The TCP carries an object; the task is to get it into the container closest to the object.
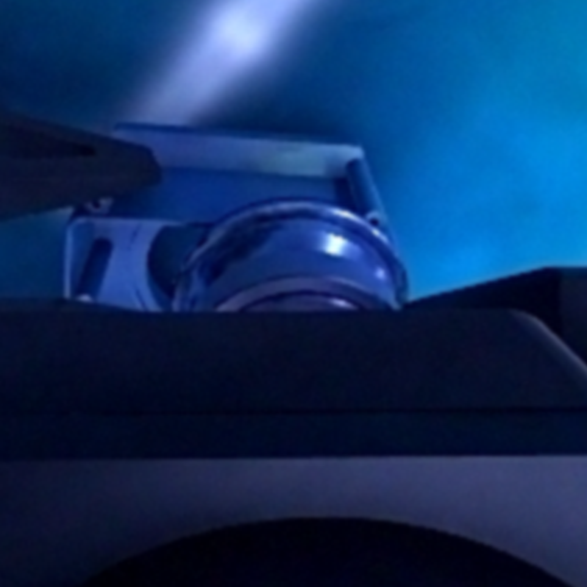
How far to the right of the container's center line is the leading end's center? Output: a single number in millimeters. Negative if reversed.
14.8

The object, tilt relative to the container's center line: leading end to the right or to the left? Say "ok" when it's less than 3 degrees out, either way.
ok

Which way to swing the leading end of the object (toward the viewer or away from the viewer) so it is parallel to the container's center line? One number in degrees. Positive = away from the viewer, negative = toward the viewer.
0

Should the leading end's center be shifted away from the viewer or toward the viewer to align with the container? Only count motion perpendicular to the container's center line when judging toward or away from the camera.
away

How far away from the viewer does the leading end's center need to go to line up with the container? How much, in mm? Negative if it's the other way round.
16.3
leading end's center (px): [290, 298]
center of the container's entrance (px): [228, 327]
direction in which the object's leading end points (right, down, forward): [-0.07, -0.44, 0.89]
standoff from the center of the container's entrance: 11.7 mm
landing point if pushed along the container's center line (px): [287, 269]
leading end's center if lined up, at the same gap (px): [227, 358]
